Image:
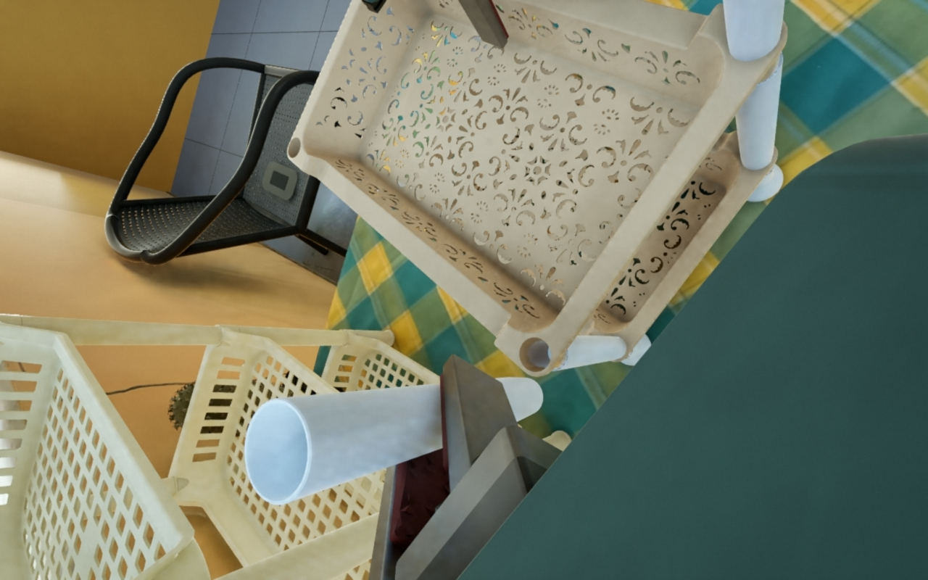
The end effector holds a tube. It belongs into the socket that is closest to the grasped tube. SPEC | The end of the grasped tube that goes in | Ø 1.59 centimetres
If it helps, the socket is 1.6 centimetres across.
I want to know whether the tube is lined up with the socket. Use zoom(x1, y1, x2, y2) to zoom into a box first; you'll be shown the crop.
zoom(470, 300, 650, 480)
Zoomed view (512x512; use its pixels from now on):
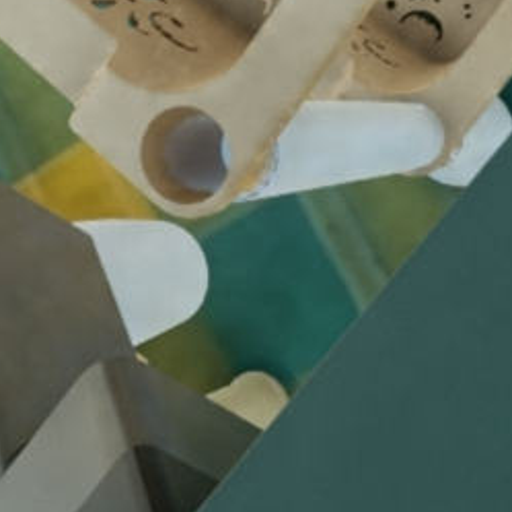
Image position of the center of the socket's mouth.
[184, 154]
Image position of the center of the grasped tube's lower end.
[159, 273]
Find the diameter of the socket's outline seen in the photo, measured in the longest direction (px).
100 px
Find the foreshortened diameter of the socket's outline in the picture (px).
89 px
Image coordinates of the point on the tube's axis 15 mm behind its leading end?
[119, 281]
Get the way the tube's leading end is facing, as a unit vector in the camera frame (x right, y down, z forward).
[0.50, 0.13, 0.86]
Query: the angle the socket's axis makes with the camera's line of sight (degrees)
25.0°
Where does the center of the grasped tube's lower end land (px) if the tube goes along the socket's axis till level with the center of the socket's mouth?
[218, 259]
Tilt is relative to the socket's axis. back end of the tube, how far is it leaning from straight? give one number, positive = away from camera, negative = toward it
-4.8°
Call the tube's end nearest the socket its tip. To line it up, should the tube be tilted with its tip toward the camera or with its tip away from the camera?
Tilt it 4.8° with its tip toward the camera.
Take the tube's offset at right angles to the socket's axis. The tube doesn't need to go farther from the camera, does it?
Yes, it does.
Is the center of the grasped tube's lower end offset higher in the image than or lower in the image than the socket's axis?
Lower
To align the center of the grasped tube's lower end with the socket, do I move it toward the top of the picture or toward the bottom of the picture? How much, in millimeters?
Up, 17.3 mm
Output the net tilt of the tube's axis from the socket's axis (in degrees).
4.9°
